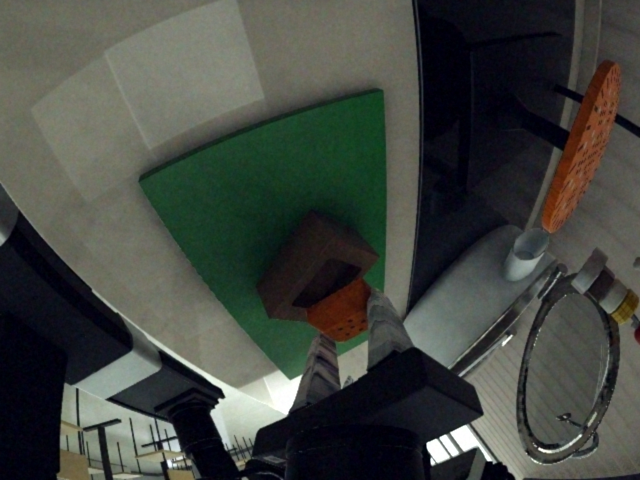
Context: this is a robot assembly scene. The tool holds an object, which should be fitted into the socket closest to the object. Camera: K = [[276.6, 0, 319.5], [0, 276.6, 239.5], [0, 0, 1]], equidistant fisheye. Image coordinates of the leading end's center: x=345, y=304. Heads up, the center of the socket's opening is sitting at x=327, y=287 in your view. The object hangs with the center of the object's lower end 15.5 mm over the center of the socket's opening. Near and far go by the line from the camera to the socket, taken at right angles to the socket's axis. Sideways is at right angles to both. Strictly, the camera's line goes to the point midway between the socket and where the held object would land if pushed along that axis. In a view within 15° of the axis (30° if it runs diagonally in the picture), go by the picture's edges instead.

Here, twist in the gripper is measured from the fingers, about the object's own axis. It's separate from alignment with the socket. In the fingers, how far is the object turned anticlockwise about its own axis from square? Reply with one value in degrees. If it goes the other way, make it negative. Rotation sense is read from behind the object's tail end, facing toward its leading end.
-15
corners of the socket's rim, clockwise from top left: x=329, y=257, x=363, y=268, x=326, y=310, x=289, y=305

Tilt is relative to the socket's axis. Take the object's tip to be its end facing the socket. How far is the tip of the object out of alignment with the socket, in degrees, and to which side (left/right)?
13 degrees, right
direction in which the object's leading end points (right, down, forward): [-0.19, -0.61, 0.77]

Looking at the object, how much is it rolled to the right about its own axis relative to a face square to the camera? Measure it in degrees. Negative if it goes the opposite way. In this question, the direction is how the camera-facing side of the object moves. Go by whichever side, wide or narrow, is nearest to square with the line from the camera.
-19
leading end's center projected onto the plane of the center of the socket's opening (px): x=334, y=288
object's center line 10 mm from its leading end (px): x=348, y=316
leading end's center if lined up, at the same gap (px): x=338, y=303

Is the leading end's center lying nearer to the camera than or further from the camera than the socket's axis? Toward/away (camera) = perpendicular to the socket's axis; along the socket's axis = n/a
further

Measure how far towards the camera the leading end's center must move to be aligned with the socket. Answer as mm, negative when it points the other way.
7

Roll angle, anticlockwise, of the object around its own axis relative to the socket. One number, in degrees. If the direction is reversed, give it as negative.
-17

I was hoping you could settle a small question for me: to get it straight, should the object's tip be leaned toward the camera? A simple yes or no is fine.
Yes
